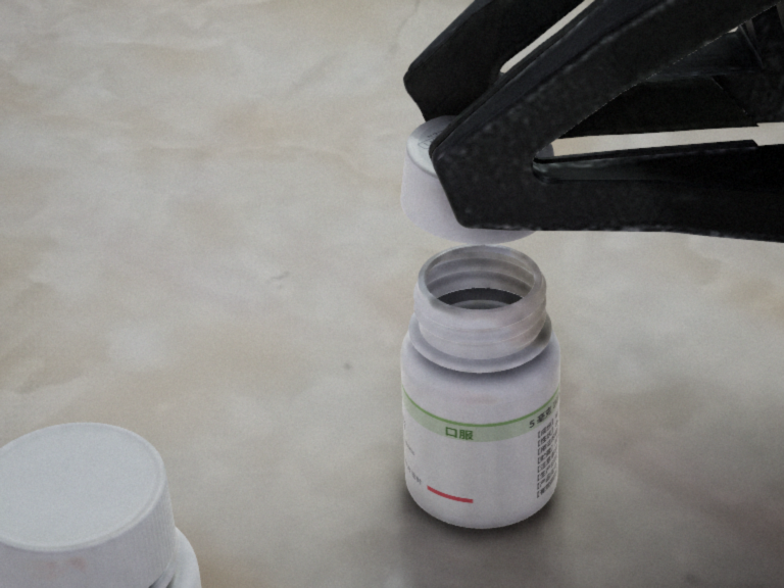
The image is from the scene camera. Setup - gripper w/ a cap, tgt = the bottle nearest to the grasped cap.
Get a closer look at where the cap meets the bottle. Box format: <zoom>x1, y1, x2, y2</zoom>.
<zoom>340, 150, 600, 410</zoom>
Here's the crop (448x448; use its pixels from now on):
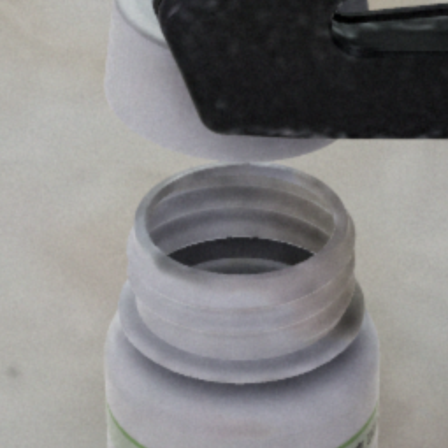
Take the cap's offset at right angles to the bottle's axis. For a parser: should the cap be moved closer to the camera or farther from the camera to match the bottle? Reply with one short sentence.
It should be moved closer to the camera.
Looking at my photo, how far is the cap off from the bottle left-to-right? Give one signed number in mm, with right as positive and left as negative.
-1 mm
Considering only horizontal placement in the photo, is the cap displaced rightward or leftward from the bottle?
It's displaced leftward.
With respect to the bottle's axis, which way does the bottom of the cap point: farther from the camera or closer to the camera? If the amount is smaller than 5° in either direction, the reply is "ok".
ok
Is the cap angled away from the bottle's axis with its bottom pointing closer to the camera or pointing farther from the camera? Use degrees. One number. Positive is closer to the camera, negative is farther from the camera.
1
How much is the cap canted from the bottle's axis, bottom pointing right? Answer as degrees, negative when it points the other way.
-4
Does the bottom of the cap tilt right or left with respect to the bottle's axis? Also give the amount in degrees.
Left, 4°
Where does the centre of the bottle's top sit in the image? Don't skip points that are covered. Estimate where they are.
[241, 217]
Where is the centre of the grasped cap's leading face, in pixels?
[234, 93]
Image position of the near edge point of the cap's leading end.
[234, 163]
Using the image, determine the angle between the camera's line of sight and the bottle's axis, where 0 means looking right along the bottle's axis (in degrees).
55°
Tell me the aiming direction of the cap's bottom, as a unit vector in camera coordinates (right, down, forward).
[-0.04, 0.82, 0.56]
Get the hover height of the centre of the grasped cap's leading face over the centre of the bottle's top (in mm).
14 mm
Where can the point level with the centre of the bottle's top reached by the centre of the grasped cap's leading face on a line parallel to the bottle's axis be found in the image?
[235, 203]
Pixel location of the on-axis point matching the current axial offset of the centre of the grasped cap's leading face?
[240, 106]
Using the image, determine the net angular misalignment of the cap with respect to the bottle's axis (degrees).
4°
